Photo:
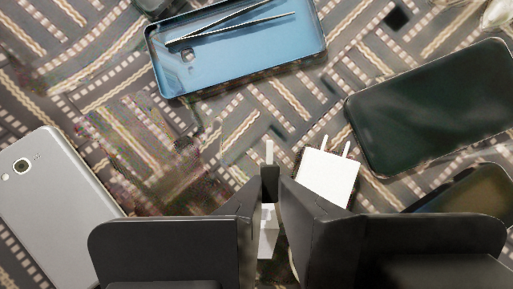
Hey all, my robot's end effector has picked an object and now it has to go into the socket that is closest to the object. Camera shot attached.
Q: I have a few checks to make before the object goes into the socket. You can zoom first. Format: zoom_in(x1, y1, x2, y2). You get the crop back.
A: zoom_in(180, 110, 350, 280)
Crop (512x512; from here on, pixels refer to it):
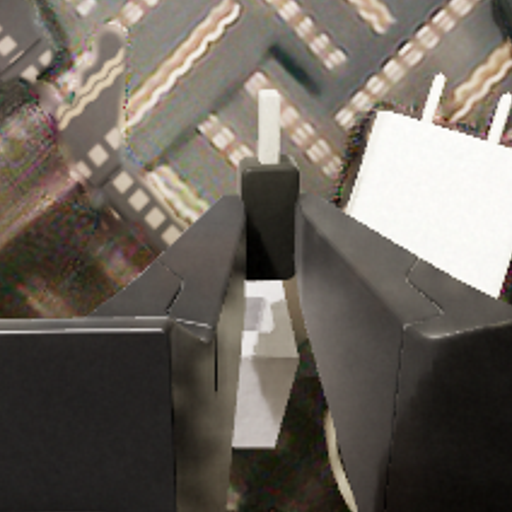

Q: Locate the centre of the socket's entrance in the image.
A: [241, 312]

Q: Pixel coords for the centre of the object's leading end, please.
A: [266, 272]

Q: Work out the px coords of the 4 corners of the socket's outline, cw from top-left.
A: [209, 294], [268, 297], [275, 332], [211, 329]

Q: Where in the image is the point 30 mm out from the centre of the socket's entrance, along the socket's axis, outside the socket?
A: [263, 206]

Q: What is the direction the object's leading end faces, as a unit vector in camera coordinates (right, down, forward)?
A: [0.00, 0.96, 0.28]

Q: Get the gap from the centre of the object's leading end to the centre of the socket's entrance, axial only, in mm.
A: 21 mm

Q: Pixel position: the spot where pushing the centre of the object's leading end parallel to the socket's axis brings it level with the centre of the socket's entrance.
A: [249, 346]

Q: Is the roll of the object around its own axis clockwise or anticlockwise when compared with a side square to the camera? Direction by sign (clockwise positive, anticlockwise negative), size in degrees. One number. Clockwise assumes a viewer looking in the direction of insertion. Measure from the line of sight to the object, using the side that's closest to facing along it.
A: -10

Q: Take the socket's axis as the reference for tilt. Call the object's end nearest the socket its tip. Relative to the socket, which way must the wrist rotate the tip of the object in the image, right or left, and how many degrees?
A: Left, 10 degrees

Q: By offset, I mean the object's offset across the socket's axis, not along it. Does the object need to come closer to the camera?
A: No.

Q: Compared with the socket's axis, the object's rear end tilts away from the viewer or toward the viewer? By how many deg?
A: Away, 7°
